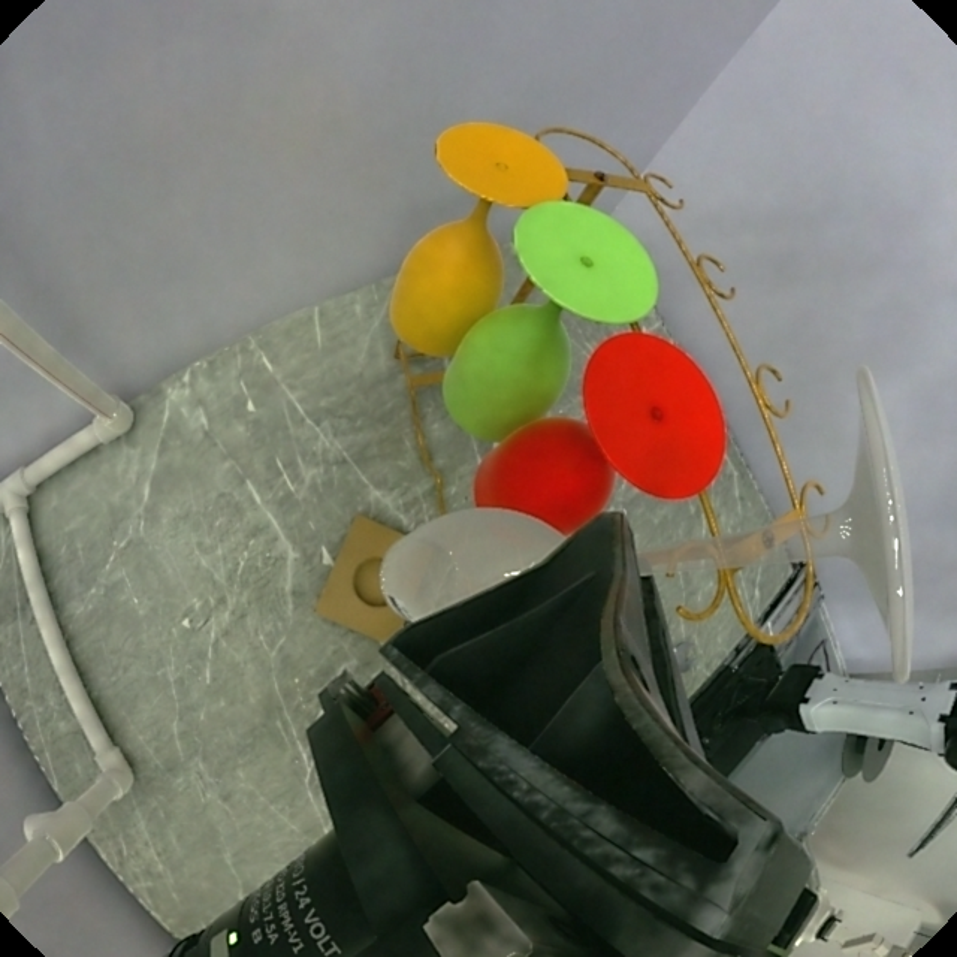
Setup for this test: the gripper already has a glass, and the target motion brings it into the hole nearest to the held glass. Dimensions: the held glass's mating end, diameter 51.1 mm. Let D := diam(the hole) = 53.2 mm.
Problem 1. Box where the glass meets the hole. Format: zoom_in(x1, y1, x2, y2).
zoom_in(170, 300, 720, 850)
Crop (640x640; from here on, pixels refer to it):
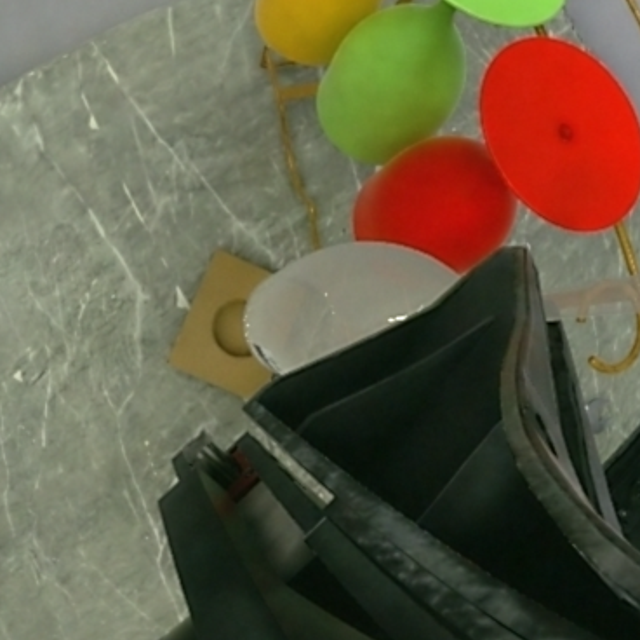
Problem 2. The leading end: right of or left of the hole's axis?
Right
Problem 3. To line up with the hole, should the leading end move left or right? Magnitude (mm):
Left, 14.1 mm
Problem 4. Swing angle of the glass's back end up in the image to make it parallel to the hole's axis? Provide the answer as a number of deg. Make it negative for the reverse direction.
-1
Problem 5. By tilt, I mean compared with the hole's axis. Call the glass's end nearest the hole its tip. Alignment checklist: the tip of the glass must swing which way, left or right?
right
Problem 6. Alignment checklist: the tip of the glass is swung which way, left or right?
left
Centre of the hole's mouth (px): (241, 328)
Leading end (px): (291, 323)
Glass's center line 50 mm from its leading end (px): (348, 319)
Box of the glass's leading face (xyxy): [242, 271, 335, 375]
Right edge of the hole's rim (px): (271, 329)
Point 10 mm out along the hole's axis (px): (241, 328)
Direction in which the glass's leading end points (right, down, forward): [-0.56, 0.22, 0.80]
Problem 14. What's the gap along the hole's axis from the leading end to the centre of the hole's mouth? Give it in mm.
Unclear from nearly end-on: about 188 to 235 mm. A look from the side would settle it.
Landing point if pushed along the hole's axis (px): (257, 326)
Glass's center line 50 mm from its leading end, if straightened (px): (309, 321)
